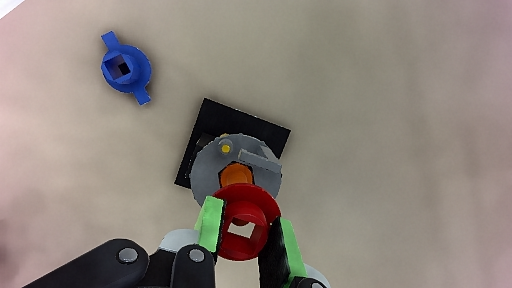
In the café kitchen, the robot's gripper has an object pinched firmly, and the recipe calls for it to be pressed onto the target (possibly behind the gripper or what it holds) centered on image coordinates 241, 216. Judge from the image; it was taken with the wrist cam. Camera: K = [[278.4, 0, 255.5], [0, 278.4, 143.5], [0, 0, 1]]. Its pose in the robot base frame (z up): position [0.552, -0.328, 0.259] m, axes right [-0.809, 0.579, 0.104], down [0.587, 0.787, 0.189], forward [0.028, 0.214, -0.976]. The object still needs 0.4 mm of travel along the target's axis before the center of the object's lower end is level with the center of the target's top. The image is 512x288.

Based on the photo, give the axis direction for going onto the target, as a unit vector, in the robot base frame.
[0.00, 0.00, -1.00]

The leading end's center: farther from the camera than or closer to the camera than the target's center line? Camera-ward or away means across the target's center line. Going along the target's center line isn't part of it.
Farther

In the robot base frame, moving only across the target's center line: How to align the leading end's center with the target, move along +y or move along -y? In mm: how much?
2 mm -y

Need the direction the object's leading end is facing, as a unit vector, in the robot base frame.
[0.01, 0.00, -1.00]
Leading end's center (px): (241, 220)
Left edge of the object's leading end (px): (200, 226)
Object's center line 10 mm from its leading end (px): (242, 230)
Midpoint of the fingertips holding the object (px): (243, 224)
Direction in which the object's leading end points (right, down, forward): [-0.11, -0.18, 0.98]
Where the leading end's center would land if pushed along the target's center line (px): (241, 220)
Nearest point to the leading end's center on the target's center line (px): (241, 216)
